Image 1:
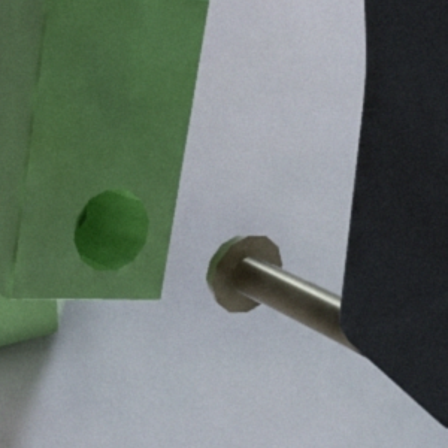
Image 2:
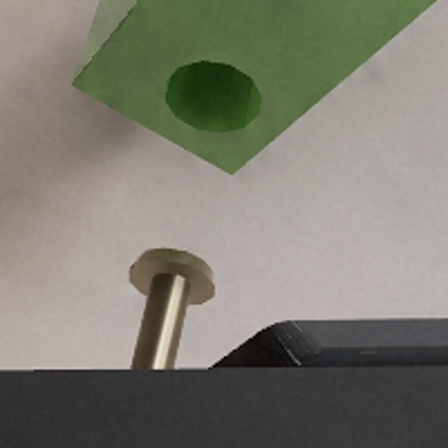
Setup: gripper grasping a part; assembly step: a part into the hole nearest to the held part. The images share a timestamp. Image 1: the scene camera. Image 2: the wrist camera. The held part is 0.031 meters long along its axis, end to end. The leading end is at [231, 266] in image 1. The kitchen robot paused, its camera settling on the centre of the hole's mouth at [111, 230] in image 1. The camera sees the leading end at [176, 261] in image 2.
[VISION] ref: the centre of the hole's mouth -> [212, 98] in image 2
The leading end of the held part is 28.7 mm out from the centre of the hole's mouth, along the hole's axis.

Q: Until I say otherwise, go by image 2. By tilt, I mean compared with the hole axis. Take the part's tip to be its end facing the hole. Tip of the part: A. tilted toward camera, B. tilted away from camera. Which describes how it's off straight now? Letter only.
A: A
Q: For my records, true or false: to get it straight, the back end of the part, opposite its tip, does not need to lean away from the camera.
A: True
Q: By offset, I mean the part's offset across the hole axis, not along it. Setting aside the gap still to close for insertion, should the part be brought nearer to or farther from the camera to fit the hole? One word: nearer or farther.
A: farther
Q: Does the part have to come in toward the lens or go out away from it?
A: out
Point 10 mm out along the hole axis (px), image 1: [148, 245]
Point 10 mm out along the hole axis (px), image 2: [200, 153]
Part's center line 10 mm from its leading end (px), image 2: [159, 337]
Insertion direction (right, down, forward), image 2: [0.21, -0.79, 0.57]
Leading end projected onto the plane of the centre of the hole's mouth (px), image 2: [214, 89]
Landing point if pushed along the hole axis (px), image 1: [109, 221]
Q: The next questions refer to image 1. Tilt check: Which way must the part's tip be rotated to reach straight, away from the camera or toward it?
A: The tip must be rotated 3.2° away from the camera.
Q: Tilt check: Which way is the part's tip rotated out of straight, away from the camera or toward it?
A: The tip is rotated 3.2° toward the camera.
